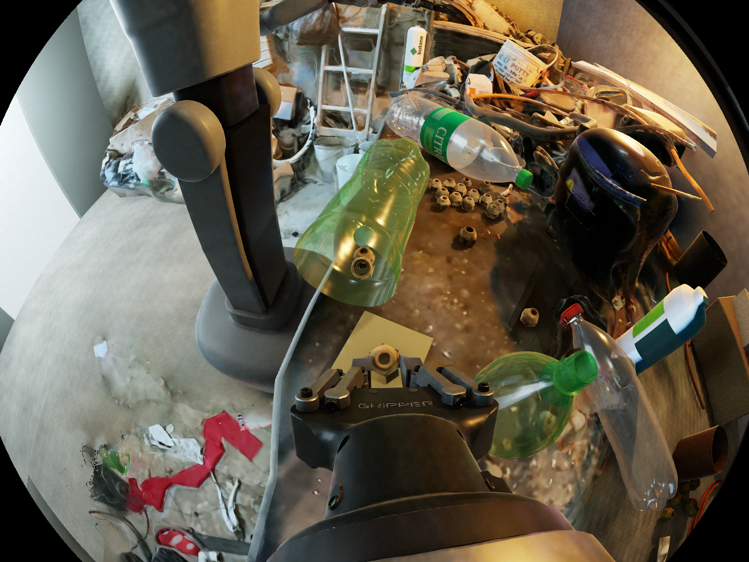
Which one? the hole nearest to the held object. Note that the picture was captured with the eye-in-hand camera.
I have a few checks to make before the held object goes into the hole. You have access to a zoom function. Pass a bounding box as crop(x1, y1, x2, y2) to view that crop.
crop(330, 320, 430, 420)
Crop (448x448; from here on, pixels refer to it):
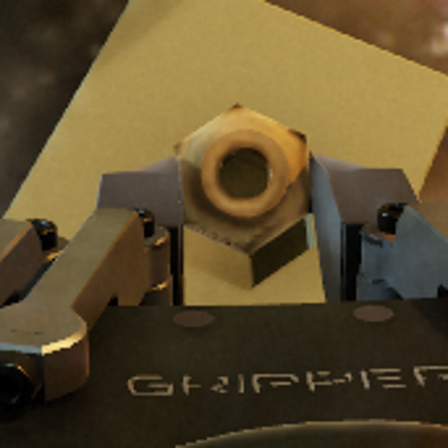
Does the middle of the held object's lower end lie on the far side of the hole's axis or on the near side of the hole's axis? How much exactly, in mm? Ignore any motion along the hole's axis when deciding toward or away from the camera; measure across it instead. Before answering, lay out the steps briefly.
Bottom at (240, 184), hole at (240, 213)
Gap along the axis ≈ 23.6 mm
Pushed straight in, it lands at (237, 224)
Its miss has a component of 10.9 px to the near side
Scale that way ≈ 4.53 px/mm
Offset = 10.9 / 4.53 = 2.4 mm
Final answer: 2.4 mm to the near side
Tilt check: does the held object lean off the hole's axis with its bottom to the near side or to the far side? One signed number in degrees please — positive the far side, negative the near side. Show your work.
If it were straight, the held object would be seen about 21° from end-on
It's seen about 7° from end-on
Its upper end leans 21 - 7 = 14° to the near side, so its bottom points to the far side
Final answer: +14
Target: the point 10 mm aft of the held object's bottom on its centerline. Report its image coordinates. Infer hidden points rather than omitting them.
(243, 178)
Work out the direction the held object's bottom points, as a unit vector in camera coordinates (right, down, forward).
[-0.01, 0.39, 0.92]
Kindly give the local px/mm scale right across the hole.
4.8
